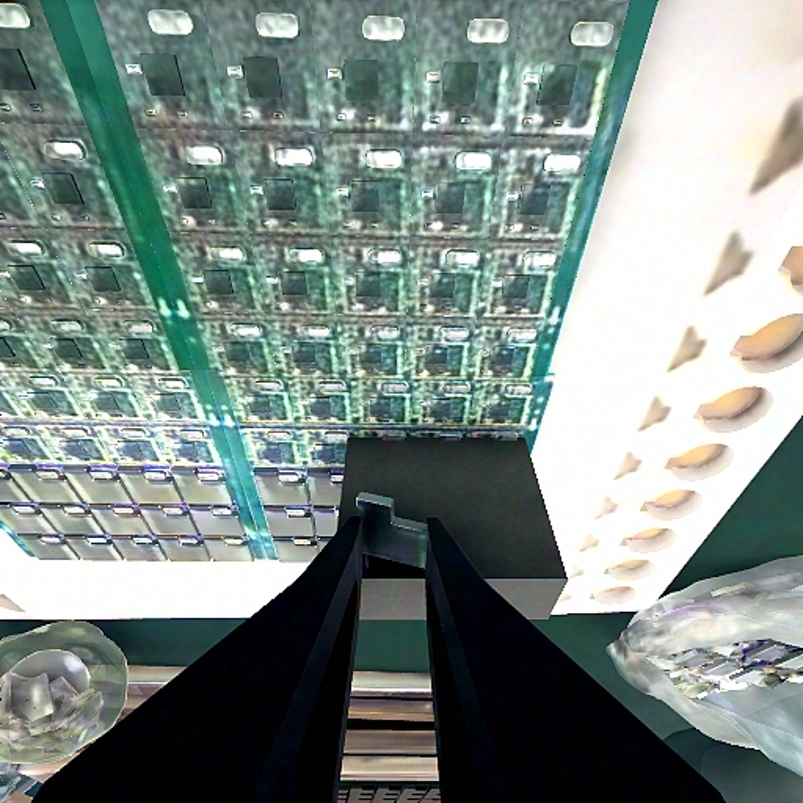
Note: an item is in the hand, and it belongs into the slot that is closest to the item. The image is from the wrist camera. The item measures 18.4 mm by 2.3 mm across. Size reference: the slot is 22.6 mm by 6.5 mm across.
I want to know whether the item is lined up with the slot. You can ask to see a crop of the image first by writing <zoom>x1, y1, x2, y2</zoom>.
<zoom>300, 420, 500, 620</zoom>
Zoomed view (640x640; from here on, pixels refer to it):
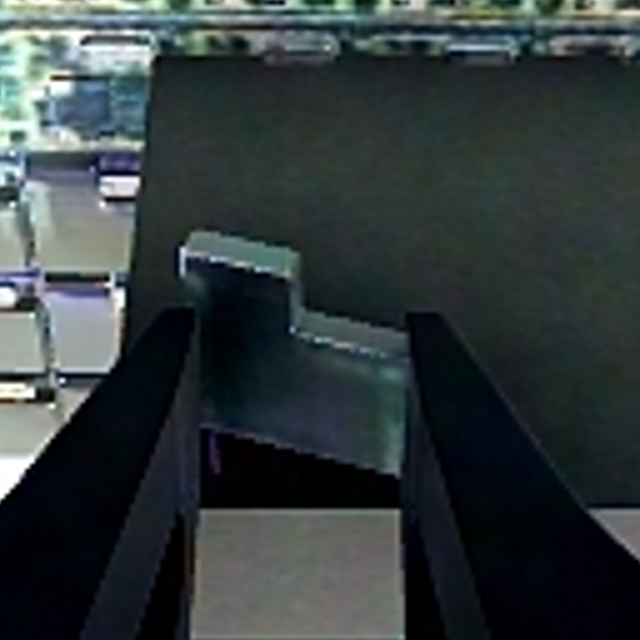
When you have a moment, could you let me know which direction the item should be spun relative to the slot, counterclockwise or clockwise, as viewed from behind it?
Counterclockwise
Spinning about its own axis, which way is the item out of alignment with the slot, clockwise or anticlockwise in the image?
It's out clockwise.
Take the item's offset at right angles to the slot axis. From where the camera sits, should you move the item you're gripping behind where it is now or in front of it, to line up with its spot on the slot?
Behind
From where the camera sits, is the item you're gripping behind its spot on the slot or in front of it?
In front
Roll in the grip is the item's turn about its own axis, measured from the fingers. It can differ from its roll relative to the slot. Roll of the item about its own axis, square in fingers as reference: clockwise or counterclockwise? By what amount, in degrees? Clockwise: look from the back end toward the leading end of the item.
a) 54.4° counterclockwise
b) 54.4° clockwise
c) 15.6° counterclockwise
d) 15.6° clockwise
d
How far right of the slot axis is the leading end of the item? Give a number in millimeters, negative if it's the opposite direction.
-3.7
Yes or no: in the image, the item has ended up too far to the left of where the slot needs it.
Yes
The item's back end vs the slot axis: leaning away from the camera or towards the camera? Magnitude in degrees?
away, 7.6°
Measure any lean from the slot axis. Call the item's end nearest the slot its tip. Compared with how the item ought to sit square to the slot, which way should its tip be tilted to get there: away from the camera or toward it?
Away from the camera
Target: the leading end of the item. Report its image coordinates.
(301, 441)
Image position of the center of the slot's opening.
(345, 438)
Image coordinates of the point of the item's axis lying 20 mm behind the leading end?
(301, 266)
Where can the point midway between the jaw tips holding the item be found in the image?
(301, 369)
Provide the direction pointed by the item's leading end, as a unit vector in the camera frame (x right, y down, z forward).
[-0.01, 0.84, 0.55]
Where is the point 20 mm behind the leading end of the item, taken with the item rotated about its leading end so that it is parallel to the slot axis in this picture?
(301, 295)
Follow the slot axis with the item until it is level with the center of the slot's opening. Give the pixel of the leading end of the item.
(301, 465)
